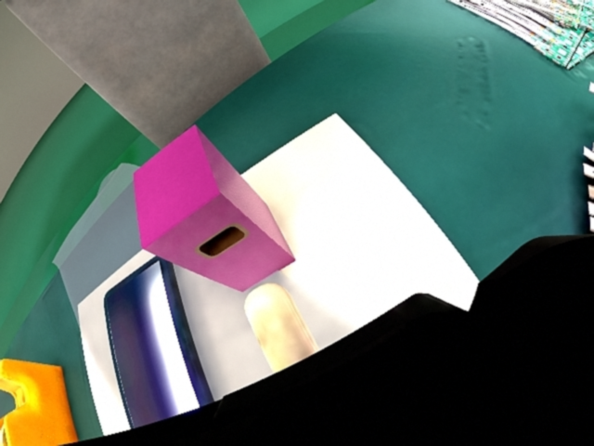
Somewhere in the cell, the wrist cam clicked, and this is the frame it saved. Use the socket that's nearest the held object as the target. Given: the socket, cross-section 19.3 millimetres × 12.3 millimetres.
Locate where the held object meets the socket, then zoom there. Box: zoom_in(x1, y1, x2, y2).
zoom_in(120, 160, 340, 380)
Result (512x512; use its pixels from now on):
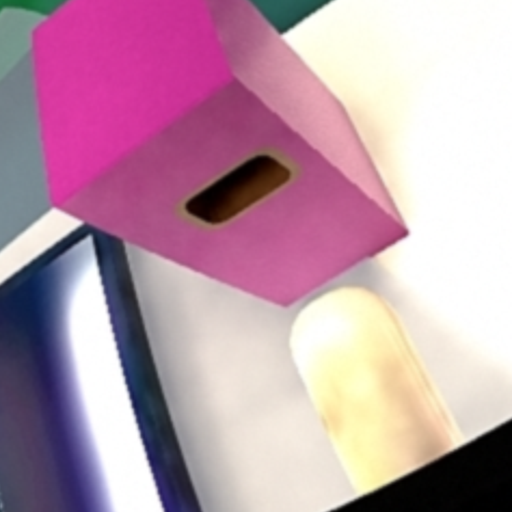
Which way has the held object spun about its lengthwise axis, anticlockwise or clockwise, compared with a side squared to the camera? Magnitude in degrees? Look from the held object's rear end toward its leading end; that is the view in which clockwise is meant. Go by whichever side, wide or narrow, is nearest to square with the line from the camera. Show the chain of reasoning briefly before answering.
Across its leading end, its midline runs from [300, 316] to [359, 283]
Square to the camera, that would run from [297, 313] to [361, 285]
So it's rolled about 13° anticlockwise
So: anticlockwise, 13°
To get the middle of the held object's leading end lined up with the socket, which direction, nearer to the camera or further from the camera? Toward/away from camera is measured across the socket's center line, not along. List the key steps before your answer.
Leading end at [329, 299], socket at [238, 191]
Gap along the axis ≈ 28.0 mm
Pushed straight in, it lands at [271, 164]
Its miss has a component of 12.8 px nearer to the camera
Scale that way ≈ 3.07 px/mm
Offset = 12.8 / 3.07 = 4.2 mm
So: further
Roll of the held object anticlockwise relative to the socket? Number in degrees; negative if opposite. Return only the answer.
-5
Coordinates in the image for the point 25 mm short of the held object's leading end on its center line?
[398, 441]
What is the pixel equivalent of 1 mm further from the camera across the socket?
3.0
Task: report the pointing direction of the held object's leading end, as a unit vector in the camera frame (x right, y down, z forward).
[-0.44, -0.74, 0.51]
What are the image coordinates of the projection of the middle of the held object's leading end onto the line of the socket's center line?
[291, 325]
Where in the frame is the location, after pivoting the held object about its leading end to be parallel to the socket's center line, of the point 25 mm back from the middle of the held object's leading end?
[396, 442]
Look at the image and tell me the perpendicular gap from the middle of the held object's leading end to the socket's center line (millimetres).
8.5 mm
